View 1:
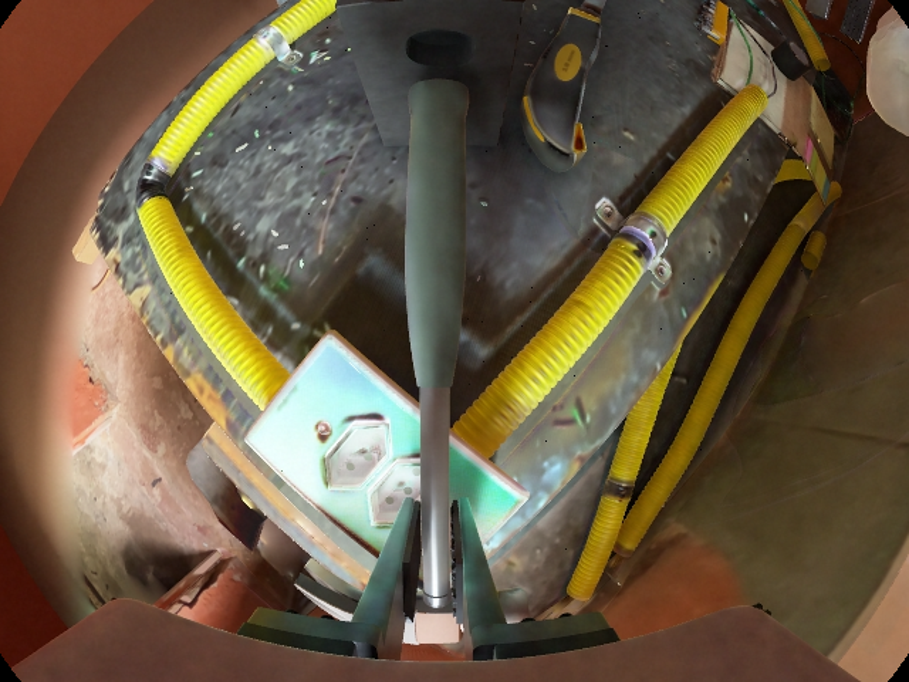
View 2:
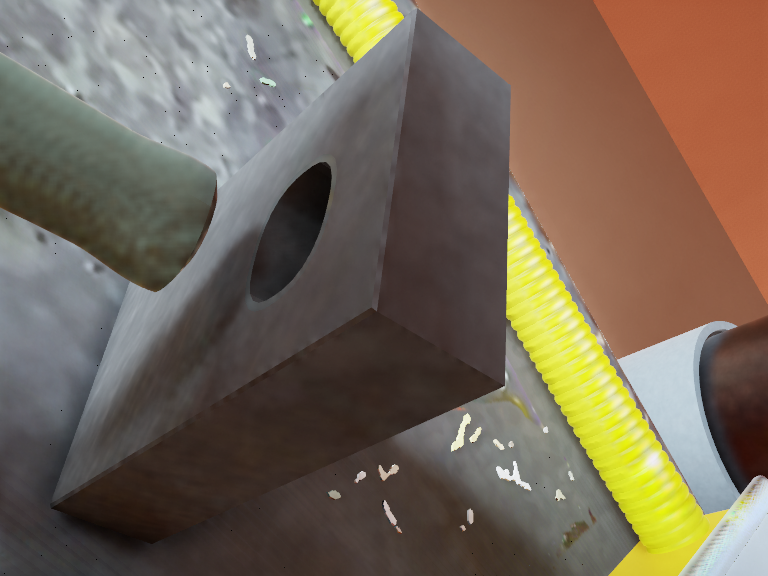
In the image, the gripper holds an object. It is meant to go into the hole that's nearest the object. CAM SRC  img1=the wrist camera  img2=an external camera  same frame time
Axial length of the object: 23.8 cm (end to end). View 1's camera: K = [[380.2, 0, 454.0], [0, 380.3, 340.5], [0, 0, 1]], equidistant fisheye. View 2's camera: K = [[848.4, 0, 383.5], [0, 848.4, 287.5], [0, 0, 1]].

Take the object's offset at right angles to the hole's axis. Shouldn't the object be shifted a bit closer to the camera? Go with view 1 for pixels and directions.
Yes
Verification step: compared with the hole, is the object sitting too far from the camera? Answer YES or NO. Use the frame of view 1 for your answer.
YES
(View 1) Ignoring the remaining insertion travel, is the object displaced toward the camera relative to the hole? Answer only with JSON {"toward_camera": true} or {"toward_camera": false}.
{"toward_camera": false}
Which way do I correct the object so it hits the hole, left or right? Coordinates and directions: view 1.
left
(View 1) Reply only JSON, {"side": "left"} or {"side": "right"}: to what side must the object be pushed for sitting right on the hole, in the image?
{"side": "left"}
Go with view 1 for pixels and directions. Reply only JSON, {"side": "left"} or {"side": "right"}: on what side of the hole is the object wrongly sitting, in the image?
{"side": "right"}
